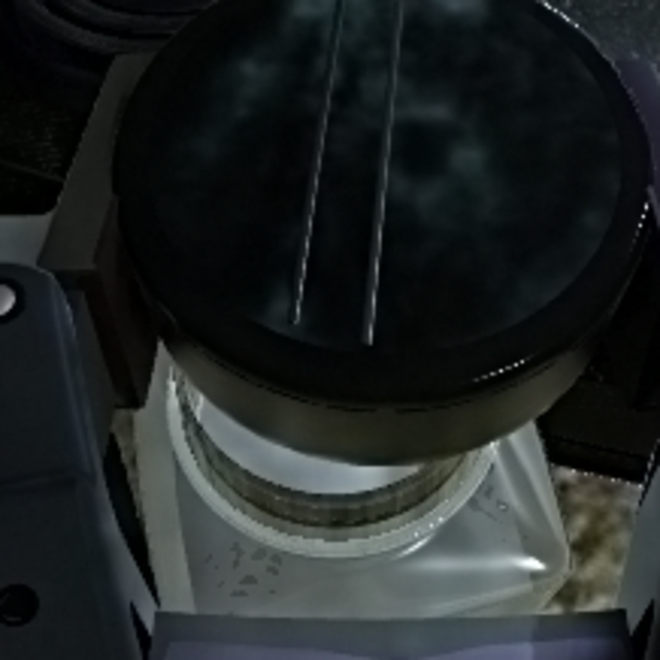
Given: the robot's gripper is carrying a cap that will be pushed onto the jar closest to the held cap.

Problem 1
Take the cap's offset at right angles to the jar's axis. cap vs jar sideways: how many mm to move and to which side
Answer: 6.1 mm, left
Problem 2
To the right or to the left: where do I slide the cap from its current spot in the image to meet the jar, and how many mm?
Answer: To the left, 6.1 mm
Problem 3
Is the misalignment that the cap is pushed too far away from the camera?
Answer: No
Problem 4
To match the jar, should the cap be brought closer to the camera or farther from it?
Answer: Farther
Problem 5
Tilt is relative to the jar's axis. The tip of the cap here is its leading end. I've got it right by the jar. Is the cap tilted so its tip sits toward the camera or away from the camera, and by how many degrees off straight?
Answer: Tip away from the camera, 2°
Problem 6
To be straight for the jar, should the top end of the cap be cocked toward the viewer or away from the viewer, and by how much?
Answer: Away from the viewer, 2°
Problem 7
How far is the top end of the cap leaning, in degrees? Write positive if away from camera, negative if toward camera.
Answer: -2°
